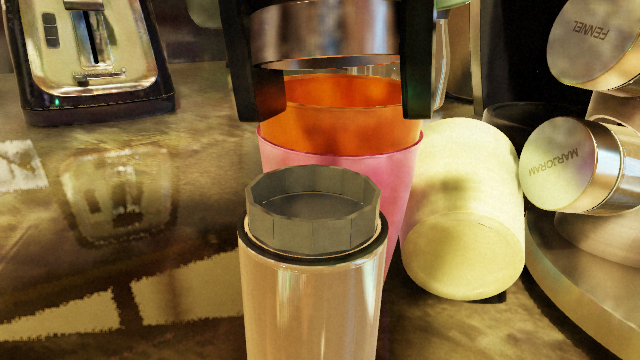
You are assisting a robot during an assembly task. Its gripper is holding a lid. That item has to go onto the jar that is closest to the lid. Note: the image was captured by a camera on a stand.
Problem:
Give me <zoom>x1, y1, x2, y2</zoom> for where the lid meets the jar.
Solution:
<zoom>160, 0, 490, 330</zoom>
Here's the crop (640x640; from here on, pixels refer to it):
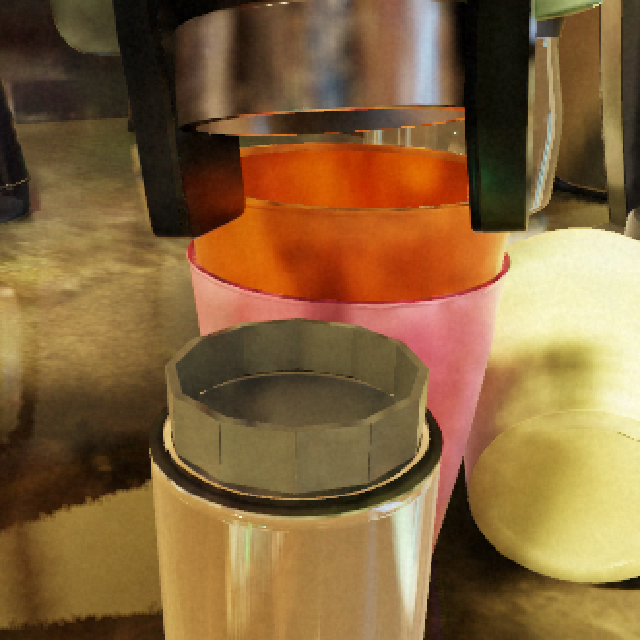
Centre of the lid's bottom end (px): (332, 123)
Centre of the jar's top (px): (297, 366)
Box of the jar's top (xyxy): [165, 318, 427, 431]
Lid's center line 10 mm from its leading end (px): (328, 49)
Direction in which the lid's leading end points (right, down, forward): [0.05, 0.98, 0.21]
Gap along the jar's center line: 32.0 mm
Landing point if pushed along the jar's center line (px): (326, 329)

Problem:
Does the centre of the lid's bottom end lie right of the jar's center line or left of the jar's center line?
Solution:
Right

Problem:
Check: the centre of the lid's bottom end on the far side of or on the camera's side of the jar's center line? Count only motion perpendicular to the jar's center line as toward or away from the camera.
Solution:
Far side

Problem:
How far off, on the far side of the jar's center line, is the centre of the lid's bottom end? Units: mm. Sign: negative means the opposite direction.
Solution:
14.1

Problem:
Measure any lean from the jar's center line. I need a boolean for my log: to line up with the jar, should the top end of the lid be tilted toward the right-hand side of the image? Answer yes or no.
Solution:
yes

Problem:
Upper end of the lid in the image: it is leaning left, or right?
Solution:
left

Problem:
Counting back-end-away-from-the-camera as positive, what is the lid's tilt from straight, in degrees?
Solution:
11.8 degrees
